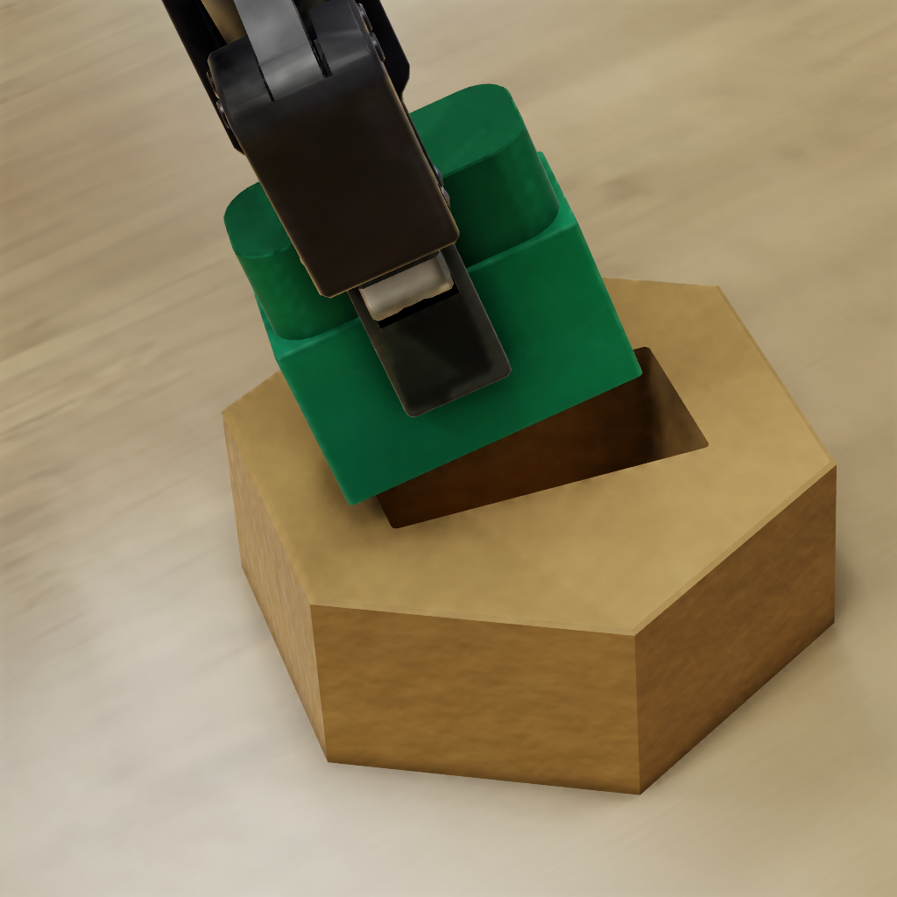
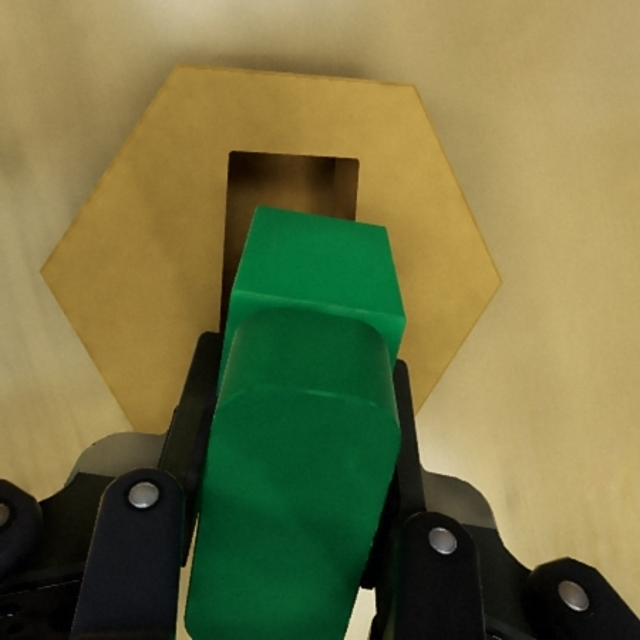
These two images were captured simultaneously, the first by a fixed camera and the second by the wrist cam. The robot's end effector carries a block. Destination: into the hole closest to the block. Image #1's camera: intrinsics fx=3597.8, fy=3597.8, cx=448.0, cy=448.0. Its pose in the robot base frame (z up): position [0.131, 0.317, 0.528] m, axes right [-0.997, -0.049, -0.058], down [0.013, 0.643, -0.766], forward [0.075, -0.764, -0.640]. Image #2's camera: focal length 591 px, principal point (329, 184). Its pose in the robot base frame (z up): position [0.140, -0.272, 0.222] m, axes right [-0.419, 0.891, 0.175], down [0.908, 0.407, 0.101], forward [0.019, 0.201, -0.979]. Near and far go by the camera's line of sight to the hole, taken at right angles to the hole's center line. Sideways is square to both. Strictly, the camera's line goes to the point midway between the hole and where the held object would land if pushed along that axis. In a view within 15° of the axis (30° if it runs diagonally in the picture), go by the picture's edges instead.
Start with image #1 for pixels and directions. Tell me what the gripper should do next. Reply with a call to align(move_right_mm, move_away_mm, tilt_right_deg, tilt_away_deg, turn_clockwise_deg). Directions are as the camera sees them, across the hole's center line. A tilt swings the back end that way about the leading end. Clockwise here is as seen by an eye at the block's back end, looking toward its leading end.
align(8.3, 4.9, 18, -4, -5)

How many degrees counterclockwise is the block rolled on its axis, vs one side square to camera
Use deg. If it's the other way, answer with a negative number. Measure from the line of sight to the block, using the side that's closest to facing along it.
-1

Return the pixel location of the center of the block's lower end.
(479, 401)

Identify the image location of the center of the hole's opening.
(523, 435)

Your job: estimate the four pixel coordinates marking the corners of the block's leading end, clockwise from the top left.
(322, 425), (605, 297), (644, 375), (349, 507)

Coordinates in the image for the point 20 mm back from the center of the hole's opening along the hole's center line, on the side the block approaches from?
(519, 357)

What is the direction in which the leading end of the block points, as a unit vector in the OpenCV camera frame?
[0.36, 0.75, 0.56]

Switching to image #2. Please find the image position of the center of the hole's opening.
(287, 277)

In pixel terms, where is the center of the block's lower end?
(300, 328)

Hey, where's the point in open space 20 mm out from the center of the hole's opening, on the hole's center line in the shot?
(296, 299)

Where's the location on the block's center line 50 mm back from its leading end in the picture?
(287, 498)

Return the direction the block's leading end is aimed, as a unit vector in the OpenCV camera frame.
[0.00, -0.36, 0.93]

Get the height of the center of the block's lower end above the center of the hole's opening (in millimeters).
13.5 mm

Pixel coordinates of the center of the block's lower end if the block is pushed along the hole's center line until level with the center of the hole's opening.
(294, 311)

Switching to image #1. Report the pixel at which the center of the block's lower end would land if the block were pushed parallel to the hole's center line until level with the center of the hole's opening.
(483, 453)
